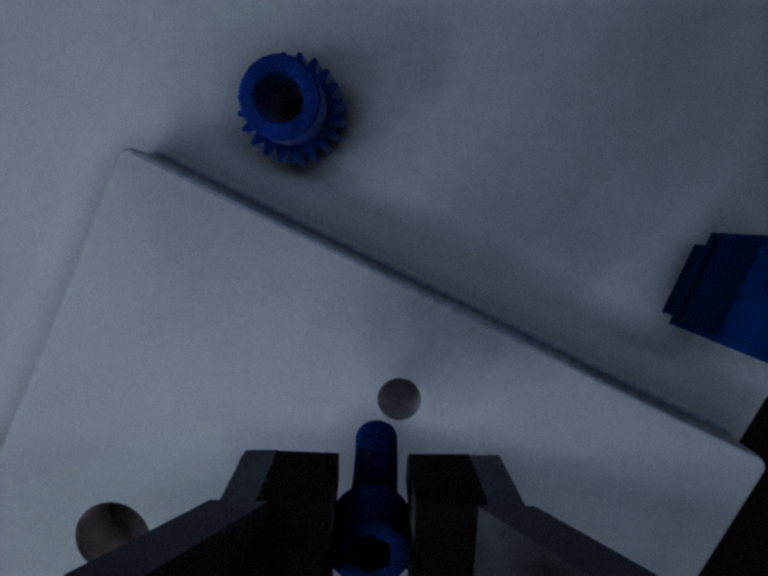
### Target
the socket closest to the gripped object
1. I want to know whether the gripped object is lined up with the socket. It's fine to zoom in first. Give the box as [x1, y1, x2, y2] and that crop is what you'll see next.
[250, 286, 540, 576]
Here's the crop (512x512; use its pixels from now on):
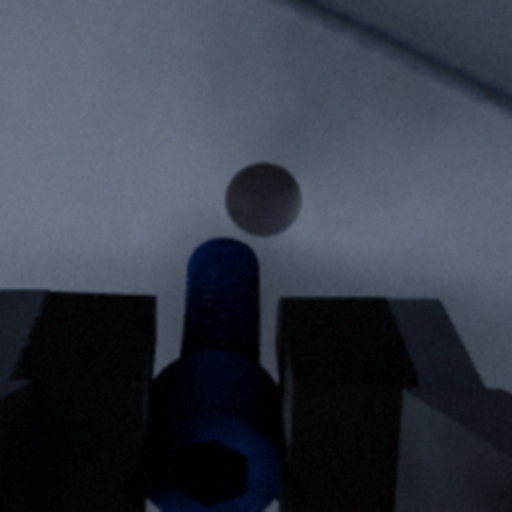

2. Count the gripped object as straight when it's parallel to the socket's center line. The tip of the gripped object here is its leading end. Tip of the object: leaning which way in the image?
Left

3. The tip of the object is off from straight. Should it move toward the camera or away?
away

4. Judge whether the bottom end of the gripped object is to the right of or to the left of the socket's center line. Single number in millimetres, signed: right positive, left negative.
-4

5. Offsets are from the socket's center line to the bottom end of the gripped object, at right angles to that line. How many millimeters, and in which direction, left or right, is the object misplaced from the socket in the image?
4 mm, left

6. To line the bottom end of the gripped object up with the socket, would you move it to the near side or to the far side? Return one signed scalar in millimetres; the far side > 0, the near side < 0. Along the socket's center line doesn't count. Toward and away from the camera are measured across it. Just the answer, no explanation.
-4

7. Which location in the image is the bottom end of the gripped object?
(223, 264)

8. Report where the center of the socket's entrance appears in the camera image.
(264, 199)

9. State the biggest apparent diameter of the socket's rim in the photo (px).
75 px

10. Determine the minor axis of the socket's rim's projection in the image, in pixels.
72 px

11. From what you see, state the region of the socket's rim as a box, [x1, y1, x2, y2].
[226, 163, 301, 235]

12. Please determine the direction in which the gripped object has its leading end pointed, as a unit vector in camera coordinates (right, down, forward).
[0.02, -0.37, 0.93]

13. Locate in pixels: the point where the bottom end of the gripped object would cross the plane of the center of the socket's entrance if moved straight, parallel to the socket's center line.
(228, 227)

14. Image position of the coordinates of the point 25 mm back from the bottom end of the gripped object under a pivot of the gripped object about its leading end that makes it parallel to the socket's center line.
(207, 381)

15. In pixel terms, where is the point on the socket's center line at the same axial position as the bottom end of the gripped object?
(262, 233)
